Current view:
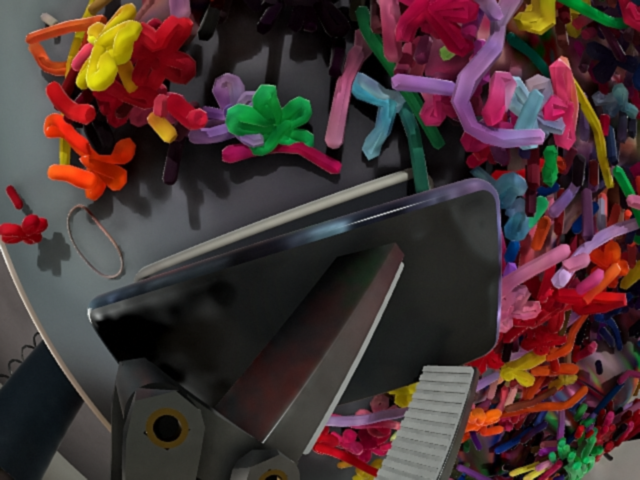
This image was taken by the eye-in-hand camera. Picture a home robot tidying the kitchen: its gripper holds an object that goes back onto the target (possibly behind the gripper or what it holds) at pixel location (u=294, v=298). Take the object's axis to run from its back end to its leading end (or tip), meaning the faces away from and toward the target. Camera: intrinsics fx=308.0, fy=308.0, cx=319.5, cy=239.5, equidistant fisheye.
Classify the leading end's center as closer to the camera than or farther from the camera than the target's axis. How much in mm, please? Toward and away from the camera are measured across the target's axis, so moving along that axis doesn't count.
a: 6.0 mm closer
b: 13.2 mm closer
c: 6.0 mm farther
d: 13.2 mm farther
a

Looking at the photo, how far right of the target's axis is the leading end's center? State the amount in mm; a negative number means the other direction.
1.5

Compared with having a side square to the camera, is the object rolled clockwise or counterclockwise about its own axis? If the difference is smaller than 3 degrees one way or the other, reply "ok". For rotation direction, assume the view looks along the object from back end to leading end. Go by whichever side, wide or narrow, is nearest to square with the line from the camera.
Counterclockwise

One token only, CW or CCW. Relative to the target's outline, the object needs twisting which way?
CCW
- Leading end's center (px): [297, 333]
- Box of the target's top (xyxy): [126, 165, 456, 385]
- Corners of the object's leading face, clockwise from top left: [87, 297], [485, 172], [491, 339], [178, 419]
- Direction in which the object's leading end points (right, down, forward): [-0.07, -0.36, 0.93]

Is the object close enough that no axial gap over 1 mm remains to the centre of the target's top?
No
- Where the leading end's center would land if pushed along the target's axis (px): [297, 288]
